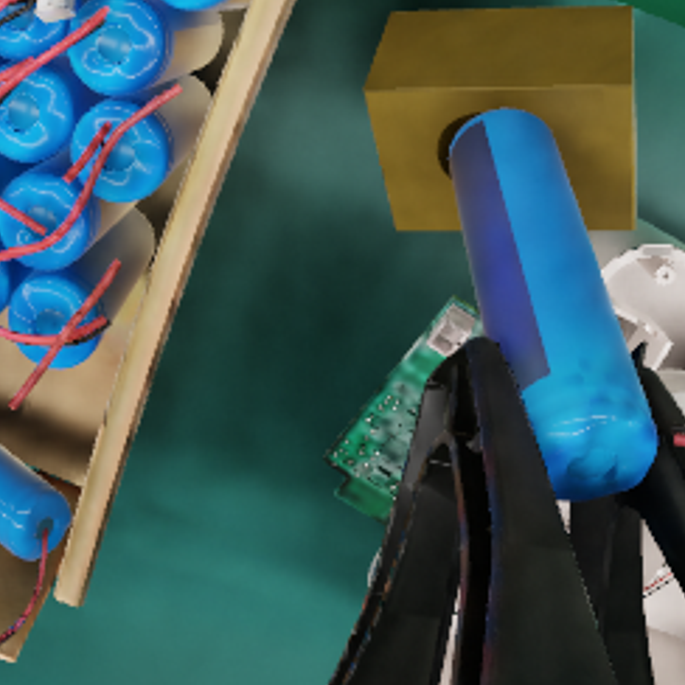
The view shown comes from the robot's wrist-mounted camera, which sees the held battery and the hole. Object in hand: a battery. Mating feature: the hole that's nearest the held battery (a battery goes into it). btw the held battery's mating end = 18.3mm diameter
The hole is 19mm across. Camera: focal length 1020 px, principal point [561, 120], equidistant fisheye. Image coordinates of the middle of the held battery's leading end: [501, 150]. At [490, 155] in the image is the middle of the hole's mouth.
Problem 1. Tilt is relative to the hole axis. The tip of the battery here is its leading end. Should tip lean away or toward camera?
toward

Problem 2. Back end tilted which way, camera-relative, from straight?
Toward the camera.

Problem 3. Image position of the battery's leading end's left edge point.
[448, 149]

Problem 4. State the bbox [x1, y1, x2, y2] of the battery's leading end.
[448, 105, 554, 192]

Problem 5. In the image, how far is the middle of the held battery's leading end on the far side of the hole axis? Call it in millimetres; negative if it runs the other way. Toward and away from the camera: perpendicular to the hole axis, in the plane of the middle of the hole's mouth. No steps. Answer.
-4

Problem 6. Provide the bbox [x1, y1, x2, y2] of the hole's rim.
[436, 112, 545, 195]

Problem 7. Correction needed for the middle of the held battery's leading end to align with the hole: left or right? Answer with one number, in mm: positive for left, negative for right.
2

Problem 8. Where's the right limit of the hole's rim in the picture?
[545, 164]

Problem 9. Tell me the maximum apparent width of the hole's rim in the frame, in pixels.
109

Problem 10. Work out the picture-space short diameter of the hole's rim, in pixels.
82

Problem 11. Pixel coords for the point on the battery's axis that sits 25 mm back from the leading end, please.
[528, 249]

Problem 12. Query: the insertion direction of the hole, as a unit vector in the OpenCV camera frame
[0.06, -0.62, 0.78]

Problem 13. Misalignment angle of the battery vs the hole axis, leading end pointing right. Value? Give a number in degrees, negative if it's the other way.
-15

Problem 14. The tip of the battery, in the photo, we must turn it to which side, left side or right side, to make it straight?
right

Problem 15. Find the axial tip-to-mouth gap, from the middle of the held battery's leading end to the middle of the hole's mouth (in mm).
3

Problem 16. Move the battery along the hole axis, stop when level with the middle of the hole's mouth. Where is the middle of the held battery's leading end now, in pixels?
[503, 139]
